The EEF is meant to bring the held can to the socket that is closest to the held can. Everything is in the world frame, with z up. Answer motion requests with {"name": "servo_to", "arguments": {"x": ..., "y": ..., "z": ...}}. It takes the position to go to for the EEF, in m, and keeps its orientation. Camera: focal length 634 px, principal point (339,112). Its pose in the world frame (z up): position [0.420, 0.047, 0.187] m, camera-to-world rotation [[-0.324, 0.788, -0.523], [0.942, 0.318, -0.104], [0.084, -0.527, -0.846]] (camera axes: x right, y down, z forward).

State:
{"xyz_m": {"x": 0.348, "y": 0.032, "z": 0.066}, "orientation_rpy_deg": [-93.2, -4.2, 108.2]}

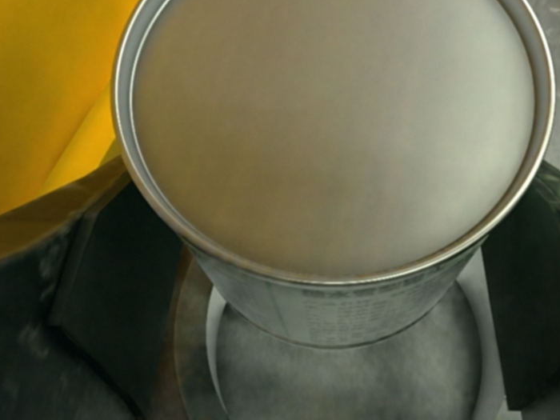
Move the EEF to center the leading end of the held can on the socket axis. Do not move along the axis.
{"name": "servo_to", "arguments": {"x": 0.369, "y": 0.047, "z": 0.066}}
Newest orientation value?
[-93.2, -4.2, 108.2]
